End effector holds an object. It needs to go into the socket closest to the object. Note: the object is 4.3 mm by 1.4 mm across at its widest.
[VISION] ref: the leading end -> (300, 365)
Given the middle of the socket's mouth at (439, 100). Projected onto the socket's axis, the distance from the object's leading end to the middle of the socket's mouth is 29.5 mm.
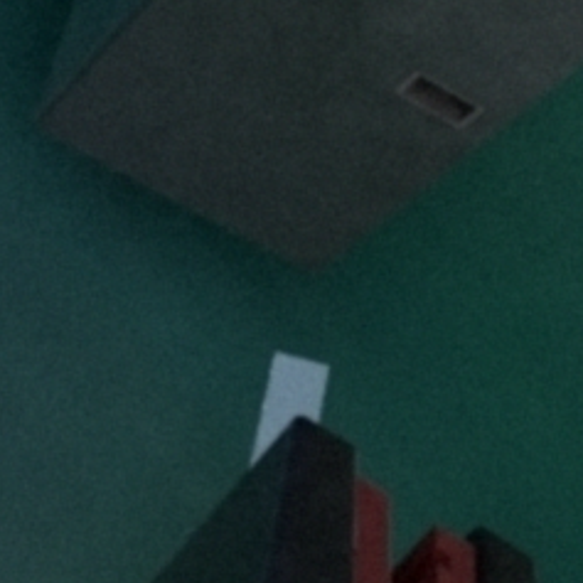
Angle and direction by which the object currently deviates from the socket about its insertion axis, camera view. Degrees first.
20.7° counterclockwise
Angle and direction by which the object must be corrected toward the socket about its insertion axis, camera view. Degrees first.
20.7° clockwise
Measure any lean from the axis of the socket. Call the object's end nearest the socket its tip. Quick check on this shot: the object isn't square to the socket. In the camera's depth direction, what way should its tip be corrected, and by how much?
Toward the camera, 16.7°
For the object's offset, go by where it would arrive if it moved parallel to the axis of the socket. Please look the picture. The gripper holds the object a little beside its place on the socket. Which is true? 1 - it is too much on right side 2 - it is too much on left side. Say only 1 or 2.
2
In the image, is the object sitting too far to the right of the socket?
No
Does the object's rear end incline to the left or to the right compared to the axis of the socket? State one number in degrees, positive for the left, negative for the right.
-1.7
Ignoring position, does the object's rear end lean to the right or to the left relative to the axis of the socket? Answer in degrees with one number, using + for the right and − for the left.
1.7
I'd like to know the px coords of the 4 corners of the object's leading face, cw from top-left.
(276, 352), (328, 366), (324, 378), (272, 364)
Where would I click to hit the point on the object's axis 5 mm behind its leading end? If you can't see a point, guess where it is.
(292, 406)
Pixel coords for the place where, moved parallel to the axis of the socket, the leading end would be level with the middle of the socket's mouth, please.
(369, 85)
